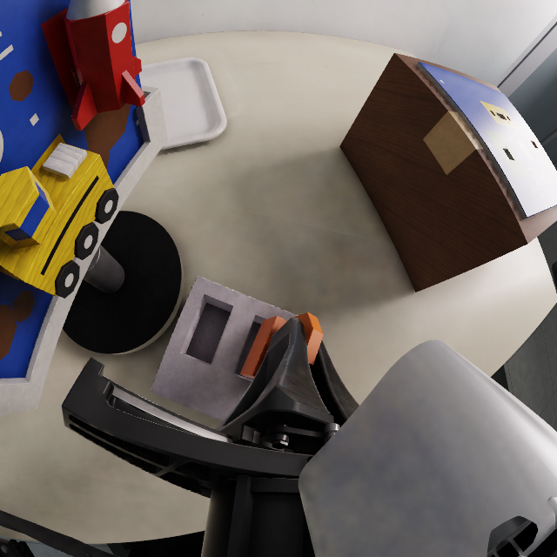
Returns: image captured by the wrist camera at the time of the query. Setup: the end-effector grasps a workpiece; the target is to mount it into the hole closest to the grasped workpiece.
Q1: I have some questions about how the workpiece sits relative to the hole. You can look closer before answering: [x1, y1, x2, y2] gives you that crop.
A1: [200, 260, 330, 390]
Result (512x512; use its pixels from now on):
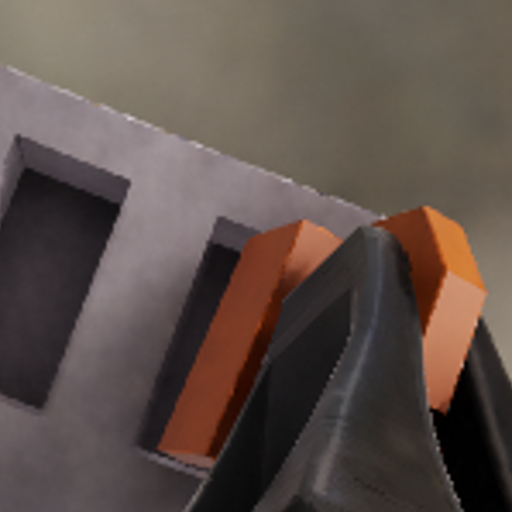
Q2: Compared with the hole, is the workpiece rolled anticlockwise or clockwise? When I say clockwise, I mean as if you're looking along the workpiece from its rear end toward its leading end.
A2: clockwise
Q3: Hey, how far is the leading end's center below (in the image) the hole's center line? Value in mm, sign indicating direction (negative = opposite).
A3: 1.6
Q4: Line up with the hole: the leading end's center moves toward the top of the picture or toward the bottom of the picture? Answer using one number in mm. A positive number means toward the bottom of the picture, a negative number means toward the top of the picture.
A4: -1.6
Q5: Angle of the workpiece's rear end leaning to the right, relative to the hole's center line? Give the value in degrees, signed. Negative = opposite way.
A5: 16
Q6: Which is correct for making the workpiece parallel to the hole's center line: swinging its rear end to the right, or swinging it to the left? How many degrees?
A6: left, 16 degrees
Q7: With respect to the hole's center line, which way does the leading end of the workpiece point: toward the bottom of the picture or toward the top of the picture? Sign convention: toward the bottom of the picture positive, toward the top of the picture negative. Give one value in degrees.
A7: 2
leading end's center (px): (248, 364)
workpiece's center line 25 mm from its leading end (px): (317, 357)
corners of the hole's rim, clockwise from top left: (218, 214), (334, 259), (251, 495), (129, 451)
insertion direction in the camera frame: [-0.20, 0.28, 0.94]
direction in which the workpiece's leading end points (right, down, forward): [-0.46, 0.28, 0.85]
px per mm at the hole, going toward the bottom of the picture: 5.7
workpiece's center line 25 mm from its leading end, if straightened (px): (273, 361)
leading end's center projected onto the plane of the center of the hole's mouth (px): (244, 364)
